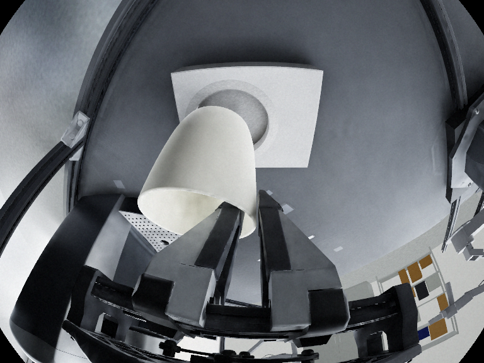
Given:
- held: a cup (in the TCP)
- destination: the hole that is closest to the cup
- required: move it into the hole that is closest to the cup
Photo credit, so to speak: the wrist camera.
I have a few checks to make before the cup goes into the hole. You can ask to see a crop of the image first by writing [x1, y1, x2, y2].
[120, 20, 310, 210]
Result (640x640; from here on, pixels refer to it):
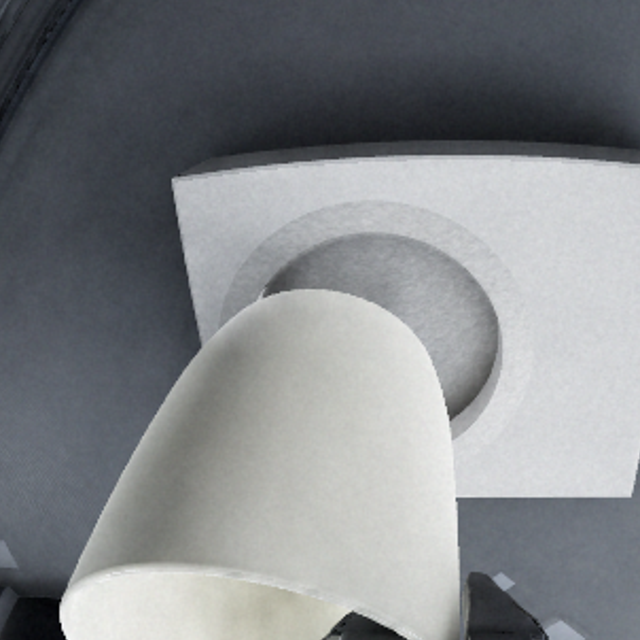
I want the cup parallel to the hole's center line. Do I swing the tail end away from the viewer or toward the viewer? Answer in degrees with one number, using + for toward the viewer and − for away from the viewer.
14
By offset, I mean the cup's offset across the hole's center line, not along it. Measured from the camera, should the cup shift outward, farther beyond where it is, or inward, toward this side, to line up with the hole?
Inward
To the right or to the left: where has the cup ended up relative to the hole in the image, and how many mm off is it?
To the left, 12 mm
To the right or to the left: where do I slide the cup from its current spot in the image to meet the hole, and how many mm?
To the right, 12 mm
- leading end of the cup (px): [324, 378]
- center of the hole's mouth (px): [373, 356]
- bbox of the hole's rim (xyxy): [247, 232, 503, 462]
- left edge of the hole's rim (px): [247, 332]
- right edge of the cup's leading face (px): [430, 401]
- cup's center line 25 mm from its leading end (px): [307, 444]
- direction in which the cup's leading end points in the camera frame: [0.08, -0.82, 0.57]
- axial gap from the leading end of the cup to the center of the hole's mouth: 7 mm
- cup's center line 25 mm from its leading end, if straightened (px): [311, 426]
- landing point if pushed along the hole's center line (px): [327, 367]
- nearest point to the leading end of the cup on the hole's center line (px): [372, 367]
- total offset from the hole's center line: 13 mm
